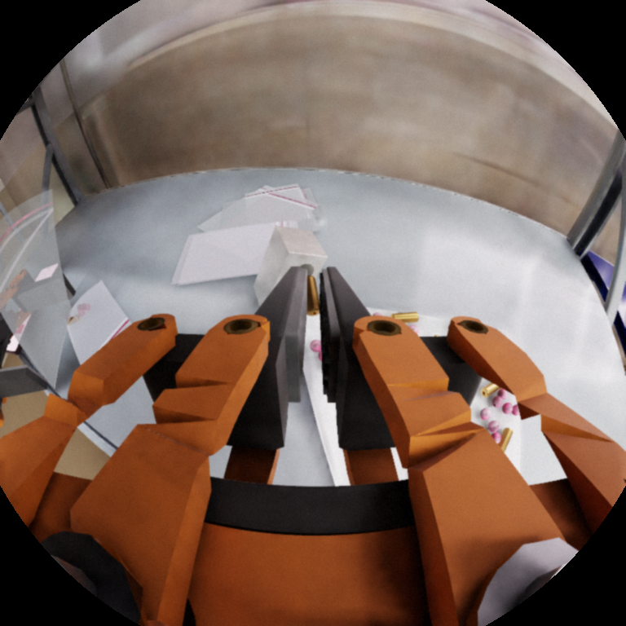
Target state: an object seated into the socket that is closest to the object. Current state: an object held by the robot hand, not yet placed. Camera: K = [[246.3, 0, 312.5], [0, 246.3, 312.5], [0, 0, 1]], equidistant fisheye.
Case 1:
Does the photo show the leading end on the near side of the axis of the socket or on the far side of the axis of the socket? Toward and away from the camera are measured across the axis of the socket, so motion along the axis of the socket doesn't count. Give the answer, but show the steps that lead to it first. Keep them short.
Leading end at (307, 278), socket at (303, 272)
Gap along the axis ≈ 17.0 mm
Pushed straight in, it lands at (297, 257)
Its miss has a component of 16.0 px to the near side
Scale that way ≈ 1.21 px/mm
Offset = 16.0 / 1.21 = 13.2 mm
Answer: Near side
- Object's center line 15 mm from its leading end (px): (312, 305)
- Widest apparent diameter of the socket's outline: 22 px
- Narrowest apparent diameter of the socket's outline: 15 px
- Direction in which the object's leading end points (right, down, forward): [-0.15, -0.89, 0.43]
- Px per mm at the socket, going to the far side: 1.1
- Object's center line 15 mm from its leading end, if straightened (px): (318, 301)
